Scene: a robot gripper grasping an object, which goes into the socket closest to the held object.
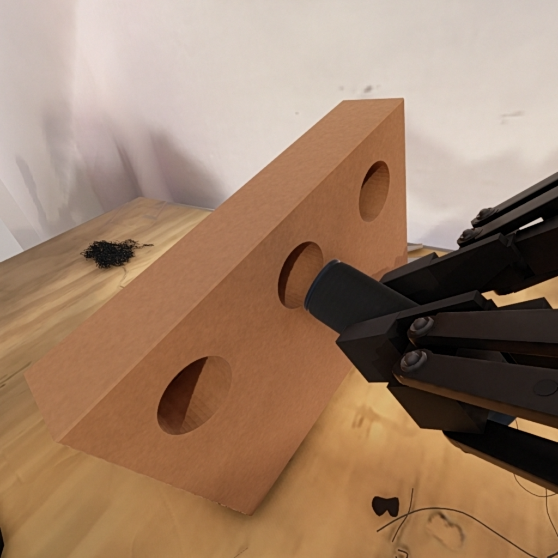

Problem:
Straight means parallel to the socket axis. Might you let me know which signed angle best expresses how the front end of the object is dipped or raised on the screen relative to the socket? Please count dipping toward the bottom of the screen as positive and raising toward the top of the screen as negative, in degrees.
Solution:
-10°
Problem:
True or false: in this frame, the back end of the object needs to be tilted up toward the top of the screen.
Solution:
True
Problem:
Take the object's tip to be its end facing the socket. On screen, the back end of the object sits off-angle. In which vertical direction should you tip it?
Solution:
Up
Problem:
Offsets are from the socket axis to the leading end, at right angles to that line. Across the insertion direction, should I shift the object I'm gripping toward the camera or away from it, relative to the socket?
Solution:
I should shift it toward the camera.
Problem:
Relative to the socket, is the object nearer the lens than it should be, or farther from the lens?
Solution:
Farther
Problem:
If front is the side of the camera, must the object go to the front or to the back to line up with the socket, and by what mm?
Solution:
To the front, 3.2 mm.
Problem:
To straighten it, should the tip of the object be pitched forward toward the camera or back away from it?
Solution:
The tip should be pitched back away from the camera.
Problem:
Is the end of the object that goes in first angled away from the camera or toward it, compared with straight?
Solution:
toward
